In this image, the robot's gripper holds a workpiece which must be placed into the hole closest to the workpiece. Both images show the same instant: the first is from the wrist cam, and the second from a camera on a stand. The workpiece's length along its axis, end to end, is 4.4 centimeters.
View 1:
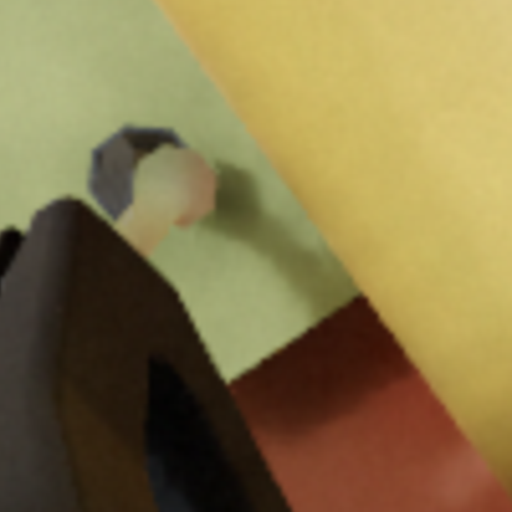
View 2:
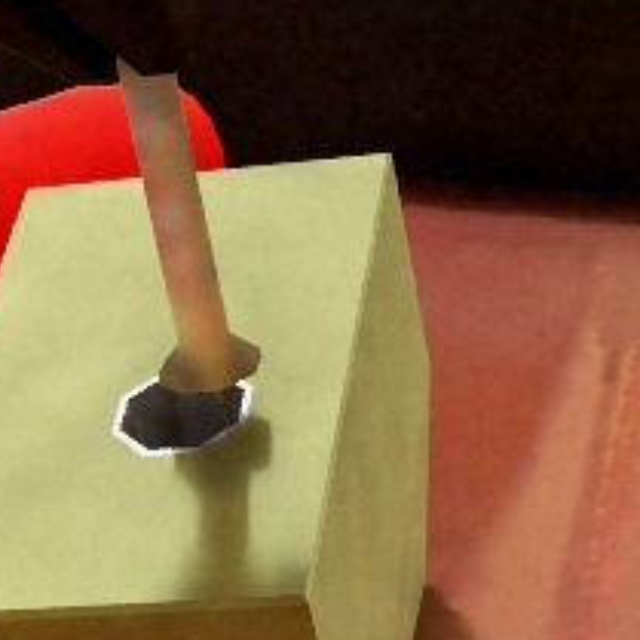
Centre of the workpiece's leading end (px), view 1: [177, 182]
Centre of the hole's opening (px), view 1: [145, 177]
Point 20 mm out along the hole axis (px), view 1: [126, 281]
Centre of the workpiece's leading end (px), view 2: [213, 381]
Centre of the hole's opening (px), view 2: [182, 410]
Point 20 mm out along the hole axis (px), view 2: [124, 191]
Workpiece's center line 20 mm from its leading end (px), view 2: [159, 128]
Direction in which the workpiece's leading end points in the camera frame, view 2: [0.21, 0.85, 0.49]
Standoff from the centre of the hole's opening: 3 mm
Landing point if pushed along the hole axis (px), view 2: [222, 416]
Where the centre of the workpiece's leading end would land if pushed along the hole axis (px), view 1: [180, 166]
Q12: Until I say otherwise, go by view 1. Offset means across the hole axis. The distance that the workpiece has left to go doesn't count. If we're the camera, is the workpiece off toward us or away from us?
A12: toward us
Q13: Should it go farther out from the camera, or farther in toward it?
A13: Farther out from the camera, 2 mm.
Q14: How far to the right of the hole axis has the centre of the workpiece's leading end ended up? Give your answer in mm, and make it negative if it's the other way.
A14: 3
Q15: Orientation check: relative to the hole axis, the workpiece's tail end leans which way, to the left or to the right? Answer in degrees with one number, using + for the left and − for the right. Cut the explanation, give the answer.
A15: 11
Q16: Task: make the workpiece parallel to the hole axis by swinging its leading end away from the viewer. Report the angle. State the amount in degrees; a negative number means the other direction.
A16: -7
